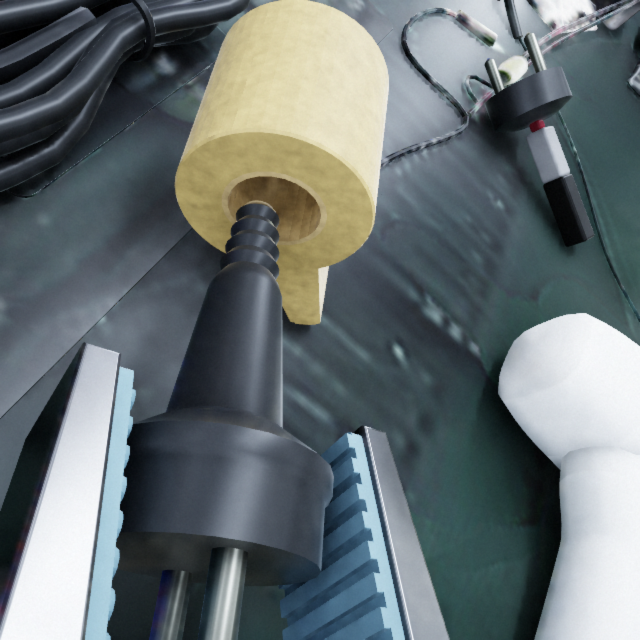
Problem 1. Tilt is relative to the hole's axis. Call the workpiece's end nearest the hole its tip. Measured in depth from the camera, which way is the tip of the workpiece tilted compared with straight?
Away from the camera
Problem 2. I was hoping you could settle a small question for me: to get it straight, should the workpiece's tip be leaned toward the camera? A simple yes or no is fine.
Yes
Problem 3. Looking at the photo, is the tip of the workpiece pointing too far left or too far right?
It's pointing too far left.
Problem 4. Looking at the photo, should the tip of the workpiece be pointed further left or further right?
It should be pointed further right.
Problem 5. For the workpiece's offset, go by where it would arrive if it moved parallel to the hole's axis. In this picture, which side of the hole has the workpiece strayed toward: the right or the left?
It has strayed toward the left.
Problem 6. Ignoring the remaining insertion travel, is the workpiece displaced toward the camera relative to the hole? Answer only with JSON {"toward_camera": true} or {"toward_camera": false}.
{"toward_camera": true}
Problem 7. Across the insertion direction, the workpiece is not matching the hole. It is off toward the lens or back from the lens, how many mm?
Toward the lens, 3.0 mm.
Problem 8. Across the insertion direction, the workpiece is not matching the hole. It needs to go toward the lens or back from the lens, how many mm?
Back from the lens, 3.0 mm.
